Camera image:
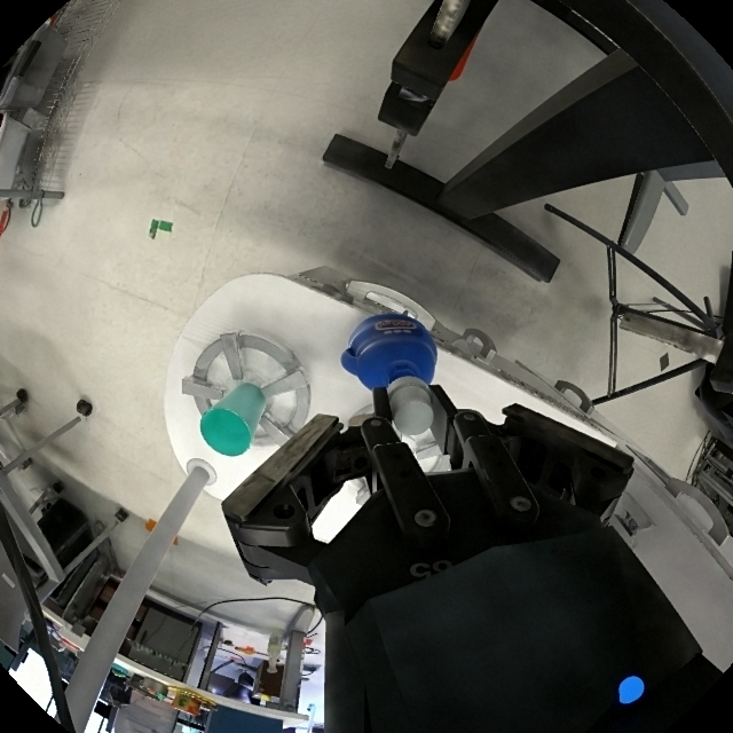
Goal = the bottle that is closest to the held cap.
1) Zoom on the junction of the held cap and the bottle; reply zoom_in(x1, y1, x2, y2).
zoom_in(350, 310, 480, 440)
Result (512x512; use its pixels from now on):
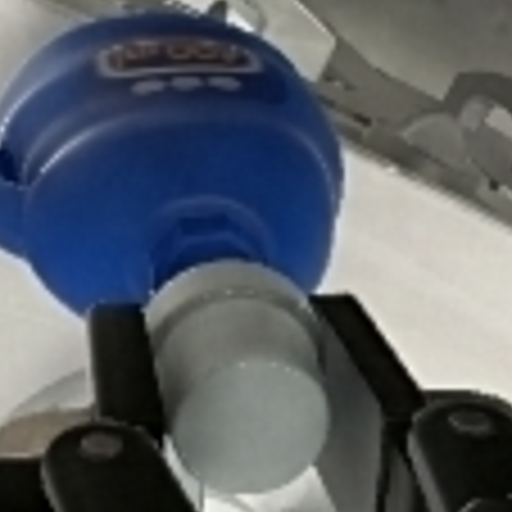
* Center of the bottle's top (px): (211, 287)
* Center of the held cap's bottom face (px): (225, 345)
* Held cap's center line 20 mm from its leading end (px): (246, 415)
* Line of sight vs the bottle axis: 24°
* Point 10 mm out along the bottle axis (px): (219, 312)
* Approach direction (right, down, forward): [-0.01, -0.34, 0.94]
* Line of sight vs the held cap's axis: 26°
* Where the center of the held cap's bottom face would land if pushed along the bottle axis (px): (199, 255)

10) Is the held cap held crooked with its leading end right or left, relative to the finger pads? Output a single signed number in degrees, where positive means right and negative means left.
2

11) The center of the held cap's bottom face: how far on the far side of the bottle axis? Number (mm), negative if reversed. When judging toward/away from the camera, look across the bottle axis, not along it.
-6

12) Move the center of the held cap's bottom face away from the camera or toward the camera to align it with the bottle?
Away
